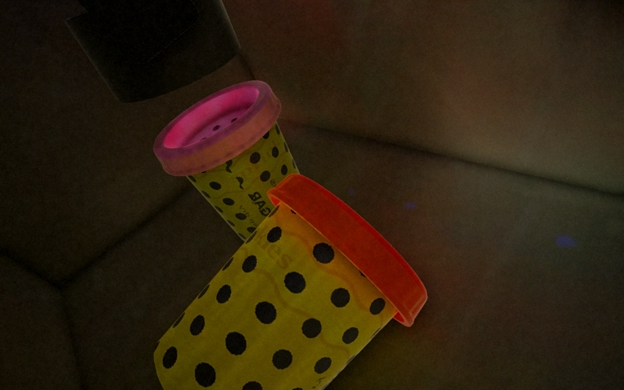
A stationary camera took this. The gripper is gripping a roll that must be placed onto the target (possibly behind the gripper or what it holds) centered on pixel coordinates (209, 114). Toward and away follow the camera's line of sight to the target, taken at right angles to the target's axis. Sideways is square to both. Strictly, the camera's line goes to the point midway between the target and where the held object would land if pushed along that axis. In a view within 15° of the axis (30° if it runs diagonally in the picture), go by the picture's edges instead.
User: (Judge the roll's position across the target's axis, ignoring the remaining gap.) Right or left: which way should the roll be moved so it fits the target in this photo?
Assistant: right

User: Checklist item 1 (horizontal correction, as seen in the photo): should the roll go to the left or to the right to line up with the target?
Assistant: Right

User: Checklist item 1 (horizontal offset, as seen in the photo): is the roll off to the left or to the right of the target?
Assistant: Left

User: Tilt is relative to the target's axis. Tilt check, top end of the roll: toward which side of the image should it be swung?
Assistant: Left
